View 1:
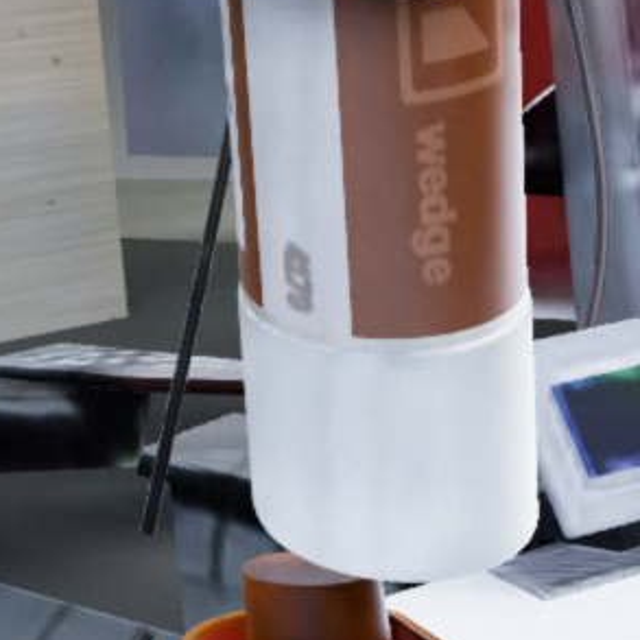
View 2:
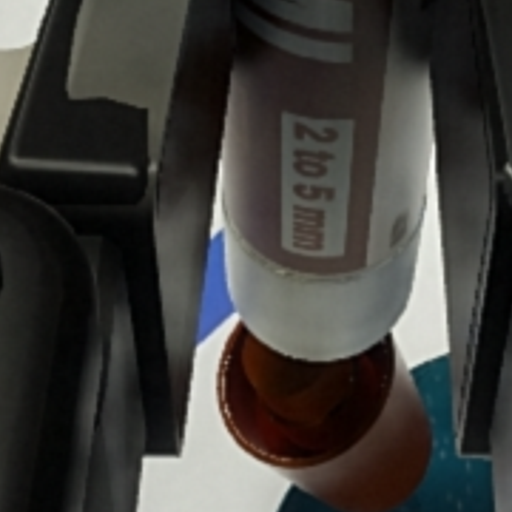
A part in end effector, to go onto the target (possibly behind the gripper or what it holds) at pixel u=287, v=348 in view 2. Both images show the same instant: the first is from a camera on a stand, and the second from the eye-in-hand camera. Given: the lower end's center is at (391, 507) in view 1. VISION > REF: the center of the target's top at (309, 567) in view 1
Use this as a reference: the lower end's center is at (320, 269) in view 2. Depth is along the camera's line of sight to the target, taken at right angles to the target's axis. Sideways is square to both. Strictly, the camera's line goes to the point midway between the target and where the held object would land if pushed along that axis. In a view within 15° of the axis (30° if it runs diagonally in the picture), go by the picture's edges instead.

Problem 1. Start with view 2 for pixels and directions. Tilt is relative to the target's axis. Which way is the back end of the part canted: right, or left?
It's canted right.
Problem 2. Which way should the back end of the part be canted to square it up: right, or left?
It should be canted left.
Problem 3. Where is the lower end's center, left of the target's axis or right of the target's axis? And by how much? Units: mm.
Right, 5.0 mm
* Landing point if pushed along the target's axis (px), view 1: (401, 582)
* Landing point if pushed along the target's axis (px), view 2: (336, 291)
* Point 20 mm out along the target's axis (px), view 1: (275, 283)
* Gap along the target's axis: 5.1 mm
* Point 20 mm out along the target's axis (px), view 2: (210, 257)
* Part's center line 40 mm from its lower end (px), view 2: (331, 25)
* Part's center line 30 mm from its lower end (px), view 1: (370, 97)
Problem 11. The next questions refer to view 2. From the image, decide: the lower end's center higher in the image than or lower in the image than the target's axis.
Higher
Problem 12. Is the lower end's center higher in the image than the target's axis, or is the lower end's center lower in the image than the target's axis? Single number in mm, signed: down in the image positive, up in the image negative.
-5.0
